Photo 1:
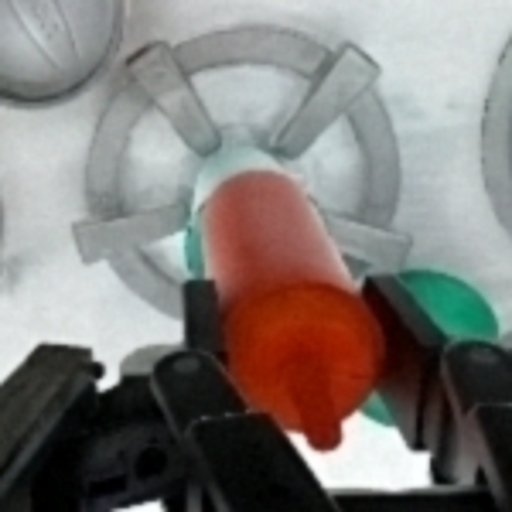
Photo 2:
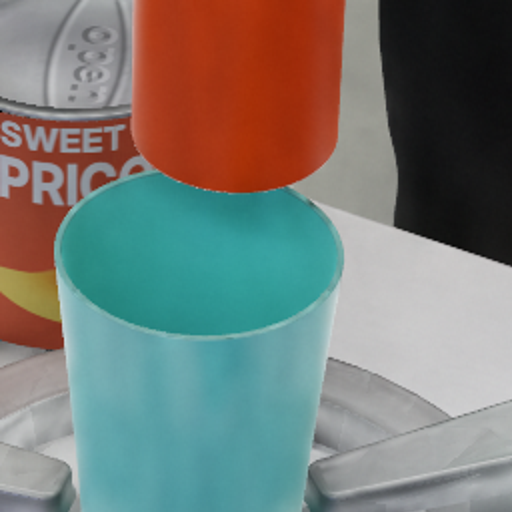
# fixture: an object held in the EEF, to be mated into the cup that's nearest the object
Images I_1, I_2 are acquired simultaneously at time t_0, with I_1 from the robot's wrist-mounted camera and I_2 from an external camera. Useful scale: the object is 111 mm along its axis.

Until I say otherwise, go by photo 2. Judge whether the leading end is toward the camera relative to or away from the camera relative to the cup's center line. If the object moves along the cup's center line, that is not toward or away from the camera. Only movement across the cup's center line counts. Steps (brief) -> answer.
Photo 2: leading end at [234, 134], cup at [200, 249]
Photo 1: leading end at [256, 223], cup at [257, 248]
Let g be the gap along the axis, d the offset away from photo 2's camera, and s the offset to the right in photo 2
s ≈ 5.1 mm
In photo 2 it looks 19.5 mm out along the axis: 0.8 g + 0.6 d = 19.5
In photo 1 it looks -7.5 mm out along the axis: 0.36 g - 0.9 d - 0.23 s = -7.5
Solving: g = 14.7 mm, d = 12.9 mm
Final answer: away
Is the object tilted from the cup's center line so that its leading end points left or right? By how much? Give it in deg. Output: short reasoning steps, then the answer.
Leading end at [234, 134]
20 mm back along its center line: [238, 34]
If it were straight, that would be at [238, 33]
The difference has a component of 0.4 px left
At about 6.1 px/mm, that's 0.4 / 6.1 = 0.1 mm
Its rear end leans asin(0.1 / 20) = 0° that way
Final answer: 0°
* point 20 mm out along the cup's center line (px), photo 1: [264, 270]
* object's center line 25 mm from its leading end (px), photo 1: [266, 252]
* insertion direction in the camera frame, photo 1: [0.03, -0.36, 0.93]
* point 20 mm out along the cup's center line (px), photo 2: [203, 151]
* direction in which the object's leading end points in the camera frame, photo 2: [-0.08, 0.77, 0.64]
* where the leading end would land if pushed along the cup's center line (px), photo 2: [231, 205]
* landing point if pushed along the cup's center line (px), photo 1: [252, 208]
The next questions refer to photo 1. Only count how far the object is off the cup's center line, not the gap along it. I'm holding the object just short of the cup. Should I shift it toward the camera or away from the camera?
I should shift it away from the camera.
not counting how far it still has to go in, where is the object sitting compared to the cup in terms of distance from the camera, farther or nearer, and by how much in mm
nearer, 13.8 mm
